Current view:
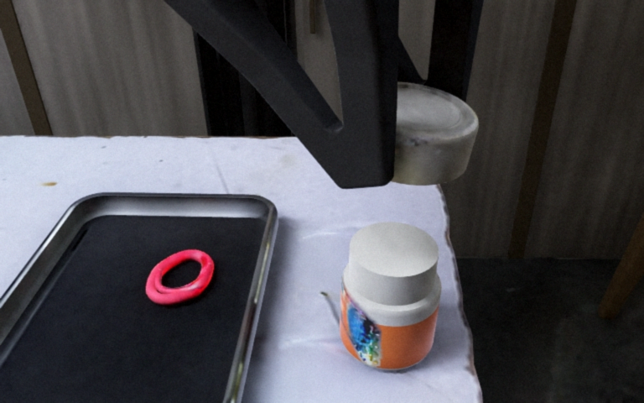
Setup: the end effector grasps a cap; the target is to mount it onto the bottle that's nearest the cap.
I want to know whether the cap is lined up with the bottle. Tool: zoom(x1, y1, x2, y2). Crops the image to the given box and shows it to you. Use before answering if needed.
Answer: zoom(220, 40, 510, 330)
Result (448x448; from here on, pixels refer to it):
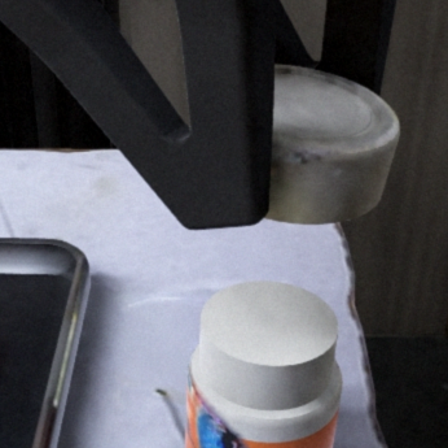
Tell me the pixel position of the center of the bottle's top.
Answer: (268, 320)
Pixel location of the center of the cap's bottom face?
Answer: (282, 173)
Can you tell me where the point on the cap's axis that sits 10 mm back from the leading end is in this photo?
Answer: (293, 116)
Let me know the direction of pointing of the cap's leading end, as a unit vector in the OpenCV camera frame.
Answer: [-0.09, 0.83, 0.55]
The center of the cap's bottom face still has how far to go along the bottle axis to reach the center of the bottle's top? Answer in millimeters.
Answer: 29 mm
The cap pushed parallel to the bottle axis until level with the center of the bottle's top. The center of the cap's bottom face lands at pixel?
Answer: (274, 315)
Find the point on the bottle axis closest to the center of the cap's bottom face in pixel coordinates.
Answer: (276, 178)
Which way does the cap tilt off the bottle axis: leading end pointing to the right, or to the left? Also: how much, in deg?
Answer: left, 6°
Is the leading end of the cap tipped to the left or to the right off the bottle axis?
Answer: left
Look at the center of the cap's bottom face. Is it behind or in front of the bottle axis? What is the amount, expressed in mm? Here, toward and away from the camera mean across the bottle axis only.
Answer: behind, 2 mm
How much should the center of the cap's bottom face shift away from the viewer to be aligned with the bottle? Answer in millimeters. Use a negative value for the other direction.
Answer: -2
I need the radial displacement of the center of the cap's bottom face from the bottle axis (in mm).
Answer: 2 mm
